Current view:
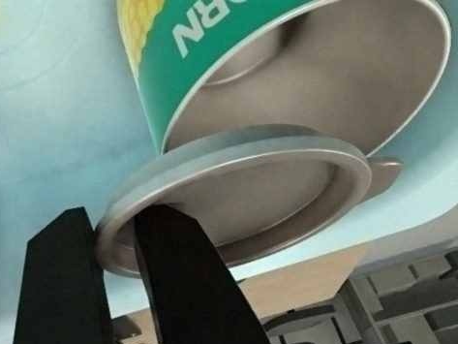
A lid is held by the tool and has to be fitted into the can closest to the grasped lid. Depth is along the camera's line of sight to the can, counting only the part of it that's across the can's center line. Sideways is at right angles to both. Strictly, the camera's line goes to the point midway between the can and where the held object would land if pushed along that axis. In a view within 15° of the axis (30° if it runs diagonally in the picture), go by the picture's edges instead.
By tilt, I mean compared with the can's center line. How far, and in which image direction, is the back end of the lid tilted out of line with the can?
3° to the left
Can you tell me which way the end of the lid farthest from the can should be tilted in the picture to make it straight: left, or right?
Right
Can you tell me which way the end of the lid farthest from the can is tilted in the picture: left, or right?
Left
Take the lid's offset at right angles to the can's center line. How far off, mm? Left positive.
21.4 mm
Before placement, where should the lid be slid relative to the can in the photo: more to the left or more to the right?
It should be slid more to the right.
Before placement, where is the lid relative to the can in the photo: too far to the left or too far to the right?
It's too far to the left.
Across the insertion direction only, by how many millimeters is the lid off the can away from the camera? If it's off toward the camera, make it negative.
+4.7 mm
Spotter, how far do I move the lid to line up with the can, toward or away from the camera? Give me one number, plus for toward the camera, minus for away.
+4.7 mm
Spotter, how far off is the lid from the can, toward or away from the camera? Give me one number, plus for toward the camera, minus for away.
-4.7 mm
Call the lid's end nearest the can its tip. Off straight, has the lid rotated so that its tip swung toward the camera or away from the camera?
Toward the camera
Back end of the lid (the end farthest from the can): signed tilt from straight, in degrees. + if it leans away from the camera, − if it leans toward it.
4°
